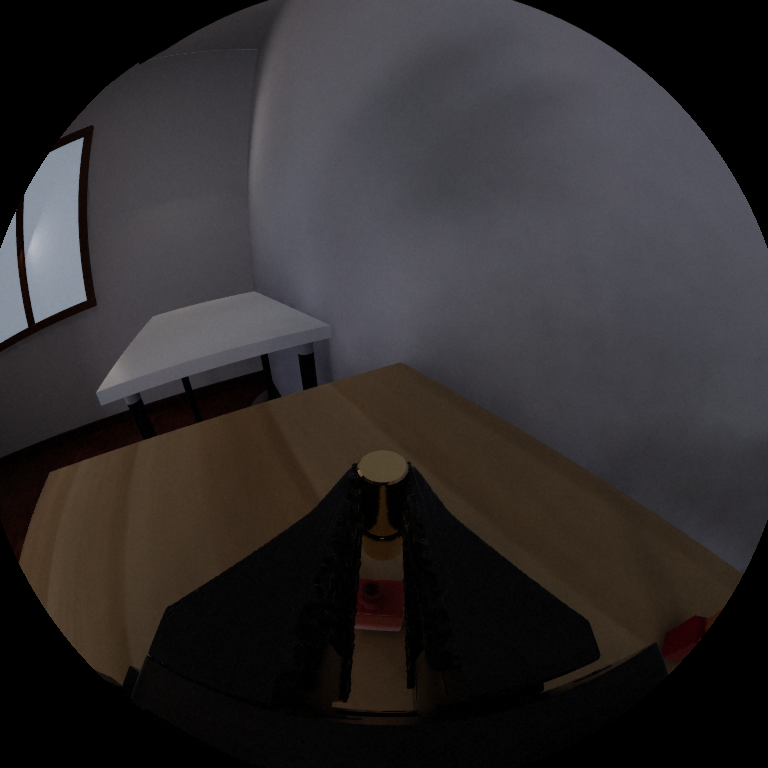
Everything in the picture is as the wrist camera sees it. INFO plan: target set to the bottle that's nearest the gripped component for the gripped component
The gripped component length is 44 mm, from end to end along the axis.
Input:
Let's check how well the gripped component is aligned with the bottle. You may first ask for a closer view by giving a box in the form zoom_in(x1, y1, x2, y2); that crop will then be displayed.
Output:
zoom_in(290, 450, 470, 630)
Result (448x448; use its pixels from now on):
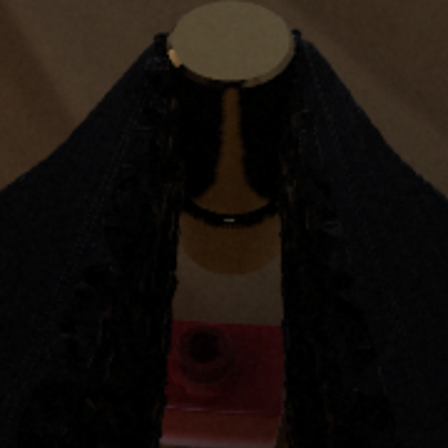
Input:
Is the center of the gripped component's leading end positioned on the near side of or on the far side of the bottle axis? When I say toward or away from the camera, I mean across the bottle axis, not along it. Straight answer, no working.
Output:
far side
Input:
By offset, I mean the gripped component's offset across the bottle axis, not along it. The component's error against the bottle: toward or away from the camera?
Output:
Away
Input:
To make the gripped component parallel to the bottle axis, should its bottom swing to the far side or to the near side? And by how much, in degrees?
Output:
1 degree to the far side
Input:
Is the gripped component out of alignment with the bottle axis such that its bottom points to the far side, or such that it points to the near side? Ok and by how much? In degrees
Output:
1 degree to the near side
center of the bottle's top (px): [203, 347]
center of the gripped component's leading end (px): [232, 229]
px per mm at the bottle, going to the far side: 4.6
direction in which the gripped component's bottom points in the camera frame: [0.00, 0.89, 0.45]
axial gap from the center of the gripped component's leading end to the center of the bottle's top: 32.6 mm
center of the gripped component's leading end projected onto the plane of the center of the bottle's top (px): [233, 307]
